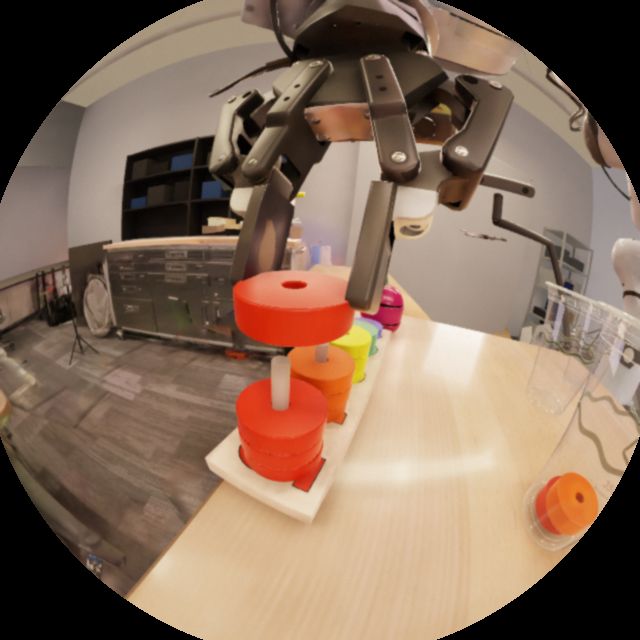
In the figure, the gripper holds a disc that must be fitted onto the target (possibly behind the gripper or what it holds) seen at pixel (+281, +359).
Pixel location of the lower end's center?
[294, 316]
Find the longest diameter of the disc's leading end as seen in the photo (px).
118 px
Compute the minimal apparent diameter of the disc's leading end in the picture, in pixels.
52 px
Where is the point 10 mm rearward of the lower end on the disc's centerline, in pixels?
[295, 285]
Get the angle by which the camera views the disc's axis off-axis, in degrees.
65 degrees
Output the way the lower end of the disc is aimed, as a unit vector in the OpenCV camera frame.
[-0.06, 0.90, 0.43]
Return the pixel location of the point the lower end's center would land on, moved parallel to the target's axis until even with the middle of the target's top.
[291, 362]
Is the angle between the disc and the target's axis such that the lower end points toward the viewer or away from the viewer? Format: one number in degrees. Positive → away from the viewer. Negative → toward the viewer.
+4
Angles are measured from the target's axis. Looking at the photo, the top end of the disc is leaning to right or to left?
left
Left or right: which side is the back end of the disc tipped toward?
Left
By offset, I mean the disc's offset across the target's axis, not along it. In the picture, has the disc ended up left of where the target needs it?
No
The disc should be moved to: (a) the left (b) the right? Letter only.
a
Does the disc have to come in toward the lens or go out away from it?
out
